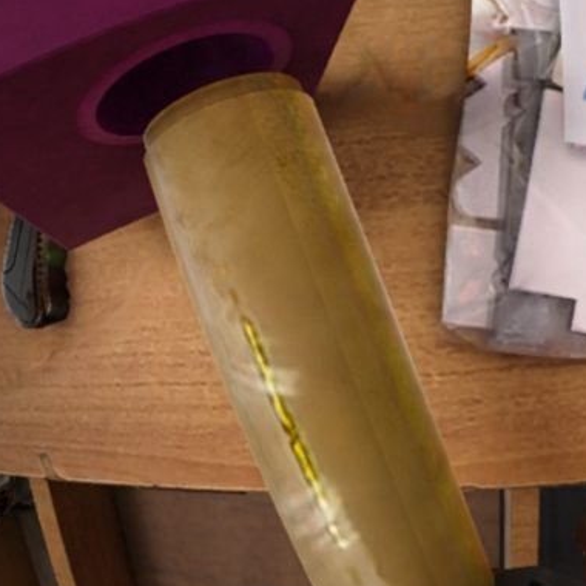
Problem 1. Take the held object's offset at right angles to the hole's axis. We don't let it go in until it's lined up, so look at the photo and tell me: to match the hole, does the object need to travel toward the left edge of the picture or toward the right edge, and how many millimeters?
Toward the left edge, 5.8 mm
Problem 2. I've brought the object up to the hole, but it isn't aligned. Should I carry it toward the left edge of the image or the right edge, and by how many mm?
The left edge, 5.8 mm
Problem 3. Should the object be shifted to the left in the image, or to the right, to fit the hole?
It should be shifted to the left.
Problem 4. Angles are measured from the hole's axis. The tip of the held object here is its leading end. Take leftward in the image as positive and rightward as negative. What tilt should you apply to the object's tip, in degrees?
3°
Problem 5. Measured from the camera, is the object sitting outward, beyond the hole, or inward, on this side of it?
Outward
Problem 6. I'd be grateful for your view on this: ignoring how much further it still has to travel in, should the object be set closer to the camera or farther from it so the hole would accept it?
closer
